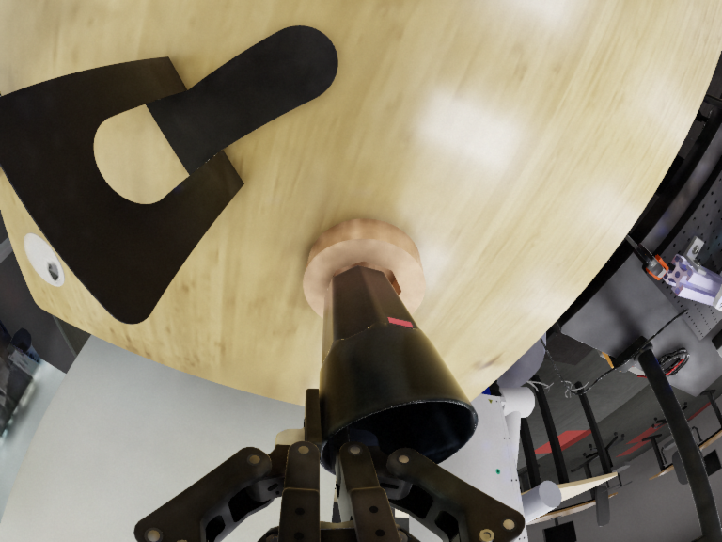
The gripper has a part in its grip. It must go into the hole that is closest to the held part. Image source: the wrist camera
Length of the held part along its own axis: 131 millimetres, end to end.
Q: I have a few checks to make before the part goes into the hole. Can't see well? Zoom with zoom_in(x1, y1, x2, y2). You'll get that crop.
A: zoom_in(140, 90, 510, 460)
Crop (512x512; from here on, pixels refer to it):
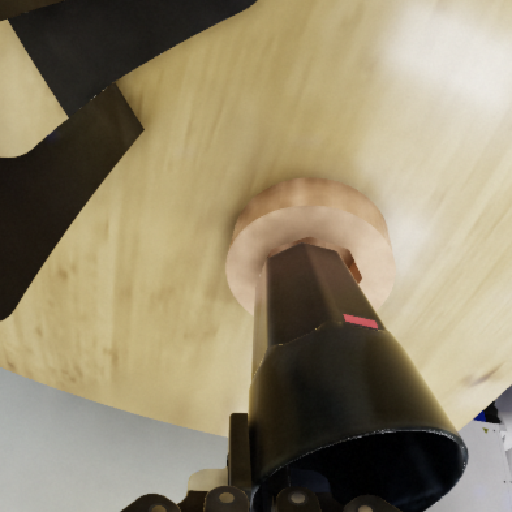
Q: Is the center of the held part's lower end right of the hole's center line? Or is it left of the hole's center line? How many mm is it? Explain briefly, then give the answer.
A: Leading end at [302, 283], hole at [310, 278]
Gap along the axis ≈ 7.8 mm
Pushed straight in, it lands at [303, 273]
Its miss has a component of 7.3 px left
Scale that way ≈ 1.75 px/mm
Offset = 7.3 / 1.75 = 4.2 mm
Answer: Left, 4.2 mm
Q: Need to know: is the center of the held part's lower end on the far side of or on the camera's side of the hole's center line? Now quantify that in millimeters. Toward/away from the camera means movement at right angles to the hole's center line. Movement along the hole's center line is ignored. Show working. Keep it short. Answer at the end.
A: Leading end at [302, 283], hole at [310, 278]
Gap along the axis ≈ 7.8 mm
Pushed straight in, it lands at [303, 273]
Its miss has a component of 4.2 px towards the camera
Scale that way ≈ 1.3 px/mm
Offset = 4.2 / 1.3 = 3.2 mm
Answer: Camera's side, 3.2 mm
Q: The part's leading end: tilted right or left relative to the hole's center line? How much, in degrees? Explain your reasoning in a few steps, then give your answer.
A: Leading end at [302, 283]
50 mm back along its center line: [319, 342]
If it were straight, that would be at [299, 354]
The difference has a component of 19.2 px right
At about 2.13 px/mm, that's 19.2 / 2.13 = 9.0 mm
Its rear end leans asin(9.0 / 50) = 10° that way, so its leading end points left
Answer: Left, 10°
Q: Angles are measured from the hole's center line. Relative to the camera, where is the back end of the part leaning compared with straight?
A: Toward the camera
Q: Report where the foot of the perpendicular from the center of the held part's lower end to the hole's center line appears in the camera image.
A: [310, 287]
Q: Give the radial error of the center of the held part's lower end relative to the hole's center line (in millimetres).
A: 5.3 mm
